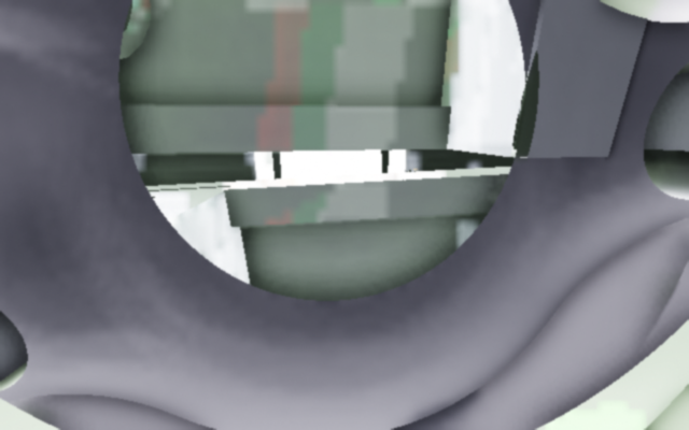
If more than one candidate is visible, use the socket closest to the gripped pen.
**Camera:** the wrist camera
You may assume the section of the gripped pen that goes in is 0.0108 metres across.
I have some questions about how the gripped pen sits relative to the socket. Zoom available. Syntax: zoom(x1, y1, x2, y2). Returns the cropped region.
zoom(280, 100, 390, 210)
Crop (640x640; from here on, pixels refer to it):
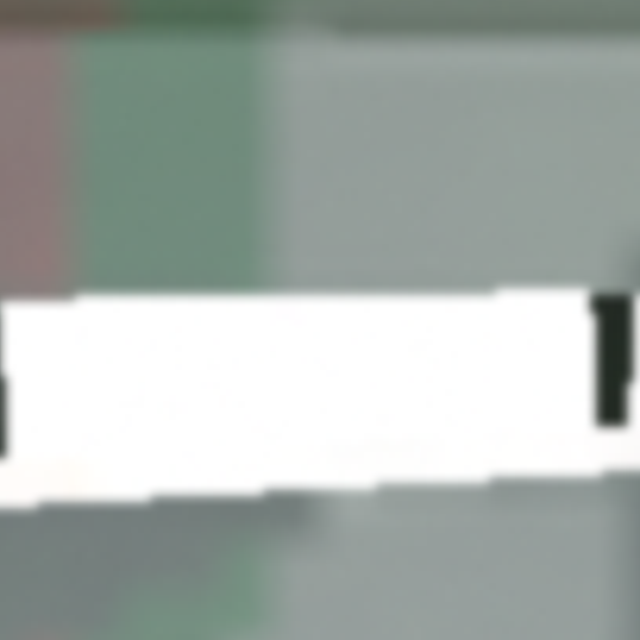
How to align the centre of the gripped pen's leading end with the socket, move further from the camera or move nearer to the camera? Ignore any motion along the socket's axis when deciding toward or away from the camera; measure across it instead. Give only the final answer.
Further
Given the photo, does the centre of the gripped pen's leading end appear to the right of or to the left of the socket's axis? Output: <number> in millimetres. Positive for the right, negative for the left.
-9.2
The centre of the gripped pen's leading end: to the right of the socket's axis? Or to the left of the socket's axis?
Left
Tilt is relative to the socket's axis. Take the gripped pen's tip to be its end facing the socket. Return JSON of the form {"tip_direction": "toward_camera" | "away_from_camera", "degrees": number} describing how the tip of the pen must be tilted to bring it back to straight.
{"tip_direction": "toward_camera", "degrees": 8}
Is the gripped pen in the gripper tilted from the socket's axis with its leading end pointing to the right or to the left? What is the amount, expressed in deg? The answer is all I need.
1 degree left
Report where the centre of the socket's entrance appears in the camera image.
(384, 281)
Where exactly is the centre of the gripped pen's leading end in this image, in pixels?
(284, 301)
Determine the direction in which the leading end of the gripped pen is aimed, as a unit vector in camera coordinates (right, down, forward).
[-0.07, -0.90, 0.42]
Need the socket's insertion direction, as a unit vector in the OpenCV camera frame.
[-0.06, -0.95, 0.29]
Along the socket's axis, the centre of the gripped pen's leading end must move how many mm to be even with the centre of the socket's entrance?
4.1 mm
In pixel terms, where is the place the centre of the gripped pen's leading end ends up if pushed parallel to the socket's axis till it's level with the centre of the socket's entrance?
(283, 261)
